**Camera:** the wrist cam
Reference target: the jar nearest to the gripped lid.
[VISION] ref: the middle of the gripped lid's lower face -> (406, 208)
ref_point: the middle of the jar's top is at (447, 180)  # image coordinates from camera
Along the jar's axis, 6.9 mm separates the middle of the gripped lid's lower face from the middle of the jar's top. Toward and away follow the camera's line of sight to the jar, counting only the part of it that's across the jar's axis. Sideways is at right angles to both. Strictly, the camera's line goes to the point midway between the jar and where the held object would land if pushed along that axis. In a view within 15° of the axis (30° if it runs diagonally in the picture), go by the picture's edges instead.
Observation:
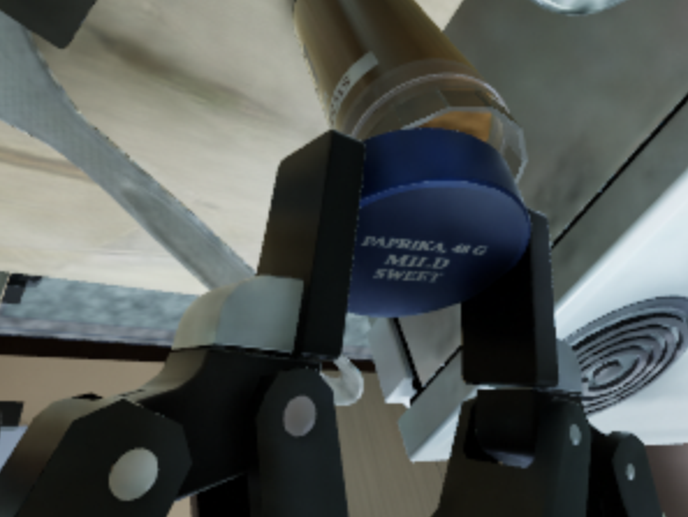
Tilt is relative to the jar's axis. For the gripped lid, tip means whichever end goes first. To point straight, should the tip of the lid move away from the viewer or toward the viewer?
away
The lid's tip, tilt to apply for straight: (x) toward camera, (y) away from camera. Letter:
y
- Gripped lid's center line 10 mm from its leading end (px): (415, 245)
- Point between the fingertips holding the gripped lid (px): (423, 180)
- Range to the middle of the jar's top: 12.5 cm
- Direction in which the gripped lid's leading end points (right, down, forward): [-0.17, -0.68, 0.72]
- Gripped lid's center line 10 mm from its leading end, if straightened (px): (421, 241)
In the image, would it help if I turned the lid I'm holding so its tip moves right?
No
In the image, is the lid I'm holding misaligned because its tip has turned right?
Yes
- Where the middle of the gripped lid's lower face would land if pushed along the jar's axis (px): (397, 188)
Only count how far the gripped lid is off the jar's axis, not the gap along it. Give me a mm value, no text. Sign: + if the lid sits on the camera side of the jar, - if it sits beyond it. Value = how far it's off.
5.3
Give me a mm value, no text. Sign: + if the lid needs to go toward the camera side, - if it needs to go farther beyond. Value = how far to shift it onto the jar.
-5.3
